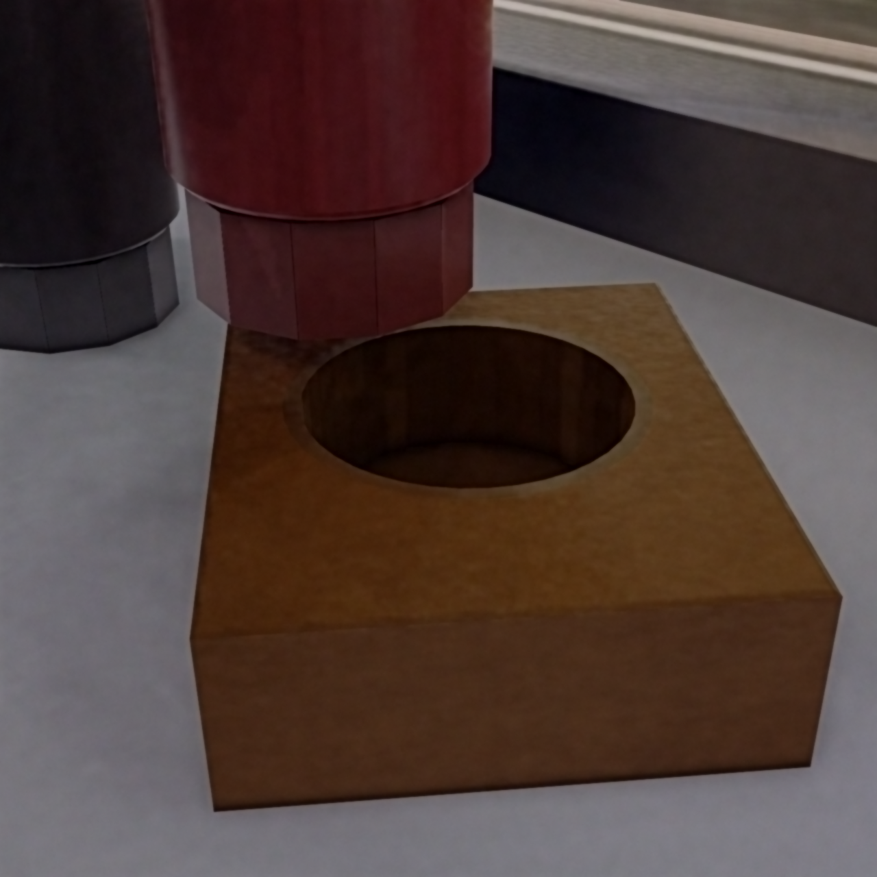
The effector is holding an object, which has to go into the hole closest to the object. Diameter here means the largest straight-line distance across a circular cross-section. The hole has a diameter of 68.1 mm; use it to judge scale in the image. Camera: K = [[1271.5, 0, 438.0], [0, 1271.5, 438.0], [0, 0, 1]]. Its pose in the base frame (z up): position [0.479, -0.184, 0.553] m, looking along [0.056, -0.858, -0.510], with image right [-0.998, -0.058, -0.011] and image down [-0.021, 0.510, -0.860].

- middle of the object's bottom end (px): (335, 277)
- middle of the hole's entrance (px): (467, 397)
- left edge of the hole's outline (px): (299, 402)
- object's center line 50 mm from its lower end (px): (323, 46)
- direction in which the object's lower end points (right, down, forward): [0.01, 0.85, 0.52]
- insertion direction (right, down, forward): [0.01, 0.86, 0.51]
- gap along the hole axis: 13.6 mm

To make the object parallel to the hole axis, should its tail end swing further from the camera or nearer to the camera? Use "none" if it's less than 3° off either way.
none

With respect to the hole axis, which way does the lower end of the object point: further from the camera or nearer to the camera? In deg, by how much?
further, 1°

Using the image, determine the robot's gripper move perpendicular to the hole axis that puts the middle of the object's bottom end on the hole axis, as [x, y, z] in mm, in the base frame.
[-30.0, 28.6, 0.0]

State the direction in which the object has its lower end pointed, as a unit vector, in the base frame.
[0.01, -0.01, -1.00]

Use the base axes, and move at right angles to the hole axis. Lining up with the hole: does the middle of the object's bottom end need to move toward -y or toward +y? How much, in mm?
+y, 28.6 mm

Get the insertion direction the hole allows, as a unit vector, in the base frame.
[0.00, 0.00, -1.00]

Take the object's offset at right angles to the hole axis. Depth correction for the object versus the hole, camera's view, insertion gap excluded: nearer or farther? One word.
nearer

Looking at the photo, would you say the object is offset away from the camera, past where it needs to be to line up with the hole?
Yes

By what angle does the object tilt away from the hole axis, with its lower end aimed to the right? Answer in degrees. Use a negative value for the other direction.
0
